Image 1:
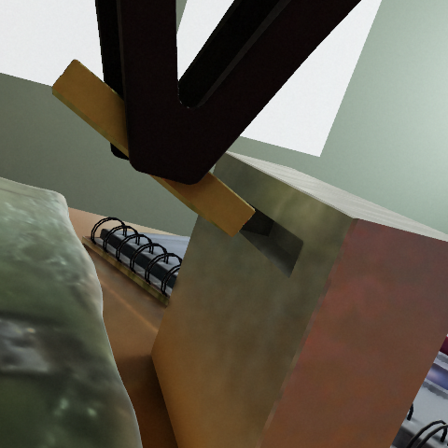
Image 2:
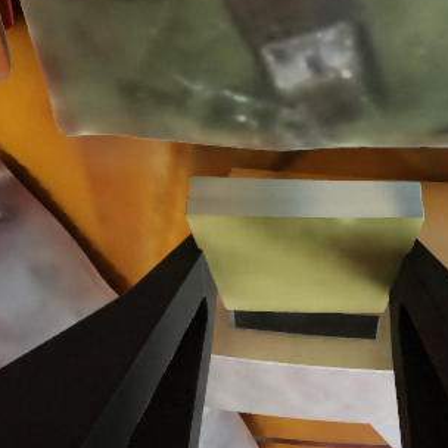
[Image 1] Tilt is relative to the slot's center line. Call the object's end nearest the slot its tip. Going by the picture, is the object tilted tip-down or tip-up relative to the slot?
tip-down
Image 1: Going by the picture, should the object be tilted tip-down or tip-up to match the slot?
tip-up
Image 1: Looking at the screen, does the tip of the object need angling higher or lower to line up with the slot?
Higher
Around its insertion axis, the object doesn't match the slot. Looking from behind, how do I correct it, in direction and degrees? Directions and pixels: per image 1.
Clockwise by 5°
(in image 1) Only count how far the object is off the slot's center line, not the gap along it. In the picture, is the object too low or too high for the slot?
It's too high in the picture.
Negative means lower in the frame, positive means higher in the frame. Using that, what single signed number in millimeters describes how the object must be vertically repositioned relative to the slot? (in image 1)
-2.8 mm
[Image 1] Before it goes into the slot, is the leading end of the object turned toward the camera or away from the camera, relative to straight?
away
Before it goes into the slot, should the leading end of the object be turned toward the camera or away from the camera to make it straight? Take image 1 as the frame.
toward
